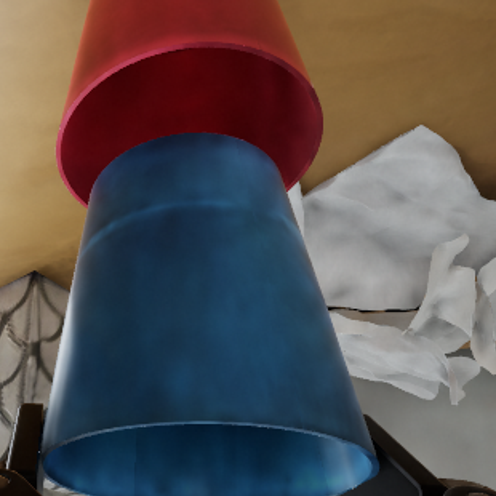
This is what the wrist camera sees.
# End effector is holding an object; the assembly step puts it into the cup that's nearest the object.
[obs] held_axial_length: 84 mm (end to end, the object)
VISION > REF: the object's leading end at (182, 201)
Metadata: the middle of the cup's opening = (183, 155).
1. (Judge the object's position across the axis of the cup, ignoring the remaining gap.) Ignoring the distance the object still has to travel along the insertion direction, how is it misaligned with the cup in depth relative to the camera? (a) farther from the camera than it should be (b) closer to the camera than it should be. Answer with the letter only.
a

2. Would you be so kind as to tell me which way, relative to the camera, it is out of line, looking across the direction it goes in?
Away from the camera

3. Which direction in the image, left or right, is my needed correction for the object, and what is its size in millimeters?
Right, 1.0 mm

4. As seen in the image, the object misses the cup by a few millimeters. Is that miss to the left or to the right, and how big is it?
To the left, 1.0 mm
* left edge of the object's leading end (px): (90, 211)
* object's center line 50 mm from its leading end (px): (190, 349)
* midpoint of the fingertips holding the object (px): (180, 427)
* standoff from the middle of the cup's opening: 11.0 mm
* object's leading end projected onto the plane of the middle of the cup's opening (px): (181, 173)
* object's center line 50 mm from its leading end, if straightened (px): (190, 349)
